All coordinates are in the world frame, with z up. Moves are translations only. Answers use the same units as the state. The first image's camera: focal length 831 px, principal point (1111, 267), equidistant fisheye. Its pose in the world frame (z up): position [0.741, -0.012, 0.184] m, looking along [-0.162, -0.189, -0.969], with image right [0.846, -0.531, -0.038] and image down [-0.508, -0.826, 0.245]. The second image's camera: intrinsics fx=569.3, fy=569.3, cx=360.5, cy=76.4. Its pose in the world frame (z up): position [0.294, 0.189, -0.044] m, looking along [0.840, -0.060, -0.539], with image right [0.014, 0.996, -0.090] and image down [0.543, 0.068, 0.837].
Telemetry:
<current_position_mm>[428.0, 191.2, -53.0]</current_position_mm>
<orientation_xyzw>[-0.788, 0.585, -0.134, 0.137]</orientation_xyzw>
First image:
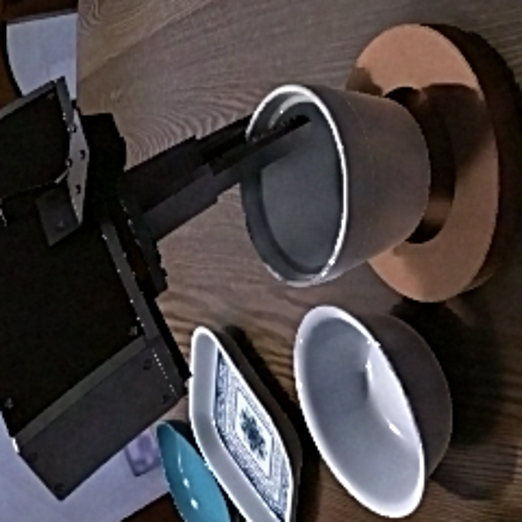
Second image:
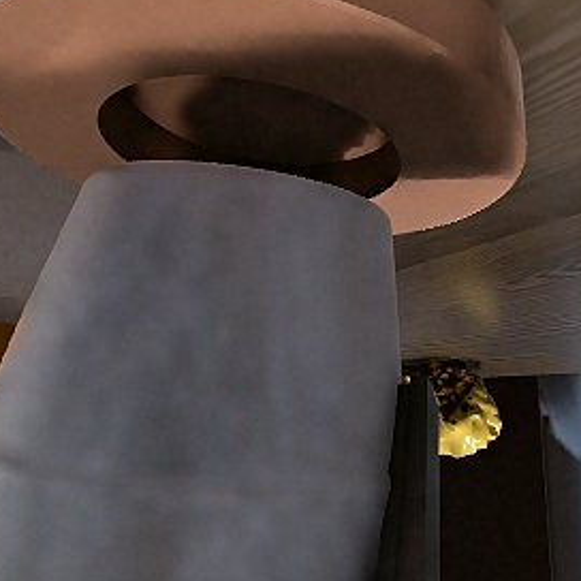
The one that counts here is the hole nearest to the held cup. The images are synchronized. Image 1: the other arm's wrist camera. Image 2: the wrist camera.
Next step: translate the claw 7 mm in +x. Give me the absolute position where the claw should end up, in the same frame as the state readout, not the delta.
[435.0, 191.2, -53.0]
